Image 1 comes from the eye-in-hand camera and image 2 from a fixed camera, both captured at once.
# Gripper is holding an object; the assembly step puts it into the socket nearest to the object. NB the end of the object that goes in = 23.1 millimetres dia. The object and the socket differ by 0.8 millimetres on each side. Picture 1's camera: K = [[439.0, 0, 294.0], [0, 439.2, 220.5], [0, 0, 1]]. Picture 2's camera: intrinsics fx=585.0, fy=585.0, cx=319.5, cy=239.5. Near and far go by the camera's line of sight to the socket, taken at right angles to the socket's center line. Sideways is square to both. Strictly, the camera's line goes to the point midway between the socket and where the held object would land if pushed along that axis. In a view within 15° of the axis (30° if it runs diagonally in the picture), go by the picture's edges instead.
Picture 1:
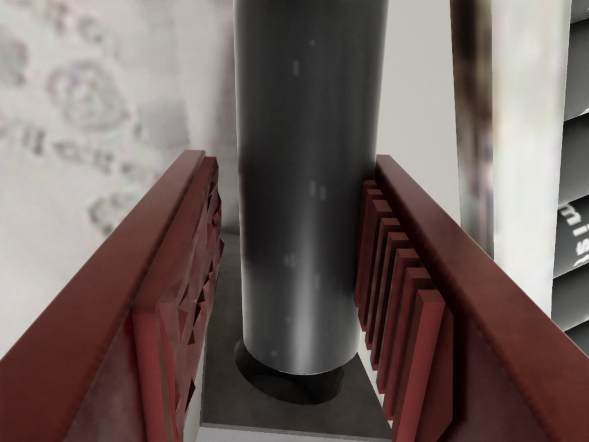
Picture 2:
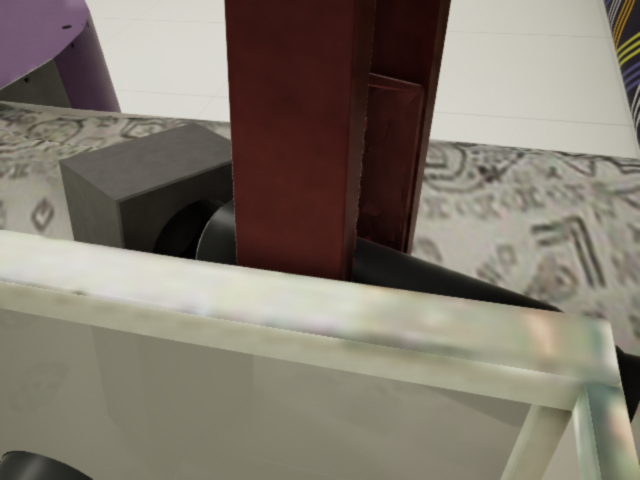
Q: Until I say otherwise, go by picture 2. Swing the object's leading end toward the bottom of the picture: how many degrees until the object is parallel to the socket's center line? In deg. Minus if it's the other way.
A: -10
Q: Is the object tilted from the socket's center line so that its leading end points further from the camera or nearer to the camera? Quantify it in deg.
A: nearer, 10 deg
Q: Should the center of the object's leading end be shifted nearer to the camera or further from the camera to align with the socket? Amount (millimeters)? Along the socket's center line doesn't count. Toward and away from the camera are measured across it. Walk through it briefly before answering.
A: Picture 2: leading end at (224, 244), socket at (196, 247)
Picture 1: leading end at (302, 340), socket at (290, 361)
Let g be the gap along the axis, d the offset away from picture 2's camera, and s the offset downward in picture 2
s ≈ -4.2 mm
In picture 2 it looks 4.5 mm out along the axis: 0.73 g + 0.68 d + 0.01 s = 4.5
In picture 1 it looks 0.9 mm across the axis (right is positive): -0.88 d + 0.48 s = 0.9
Solving: g = 9.3 mm, d = -3.3 mm
Answer: further, 3.3 mm
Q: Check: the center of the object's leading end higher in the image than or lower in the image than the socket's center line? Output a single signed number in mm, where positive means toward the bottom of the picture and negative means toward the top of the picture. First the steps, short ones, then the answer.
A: Leading end at (224, 244), socket at (196, 247)
Gap along the axis ≈ 9.4 mm
Pushed straight in, it lands at (198, 227)
Its miss has a component of 17.6 px toward the top of the picture
Scale that way ≈ 4.24 px/mm
Offset = 17.6 / 4.24 = 4.2 mm
Answer: -4.2
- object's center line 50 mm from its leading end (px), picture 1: (309, 77)
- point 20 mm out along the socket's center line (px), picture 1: (315, 282)
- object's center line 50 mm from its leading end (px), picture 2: (432, 326)
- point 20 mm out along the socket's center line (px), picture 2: (251, 285)
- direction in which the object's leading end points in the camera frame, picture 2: [-0.87, -0.32, 0.37]
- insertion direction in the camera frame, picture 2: [-0.73, -0.41, 0.55]
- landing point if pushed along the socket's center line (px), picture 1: (289, 378)
